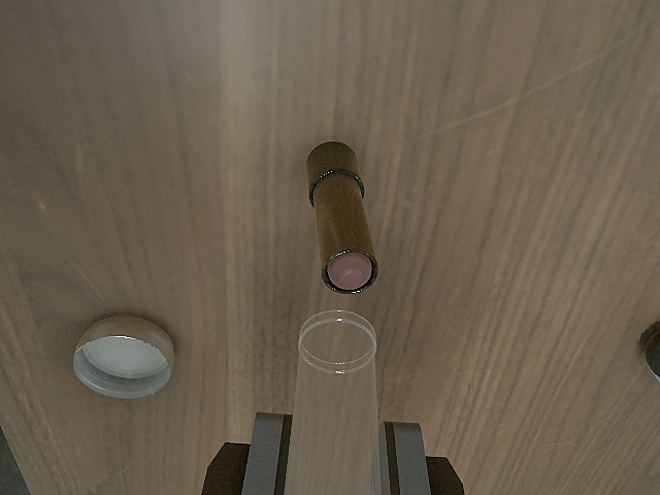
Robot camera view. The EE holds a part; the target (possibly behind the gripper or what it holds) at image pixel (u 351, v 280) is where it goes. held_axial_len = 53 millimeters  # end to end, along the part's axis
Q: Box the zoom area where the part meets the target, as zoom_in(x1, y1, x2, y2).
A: zoom_in(190, 230, 400, 440)
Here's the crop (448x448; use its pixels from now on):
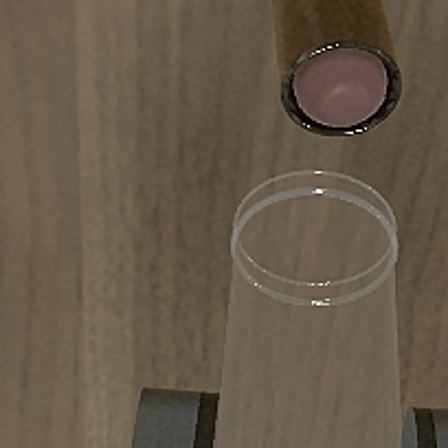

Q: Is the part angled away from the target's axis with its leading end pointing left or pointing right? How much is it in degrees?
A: 6° right

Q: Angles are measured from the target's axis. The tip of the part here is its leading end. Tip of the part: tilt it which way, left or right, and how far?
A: 6° to the left

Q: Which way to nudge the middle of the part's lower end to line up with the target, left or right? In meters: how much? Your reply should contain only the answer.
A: 0.0054 m right

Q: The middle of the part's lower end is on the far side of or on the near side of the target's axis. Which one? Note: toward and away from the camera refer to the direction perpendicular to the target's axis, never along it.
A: Far side

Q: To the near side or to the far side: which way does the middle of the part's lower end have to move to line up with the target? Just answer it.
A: Near side
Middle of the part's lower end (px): (314, 229)
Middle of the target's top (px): (344, 108)
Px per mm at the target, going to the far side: 6.3
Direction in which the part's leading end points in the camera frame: [0.03, -0.59, 0.80]
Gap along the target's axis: 0.0154 m
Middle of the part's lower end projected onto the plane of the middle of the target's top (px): (303, 136)
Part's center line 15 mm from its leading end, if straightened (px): (328, 338)
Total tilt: 6°
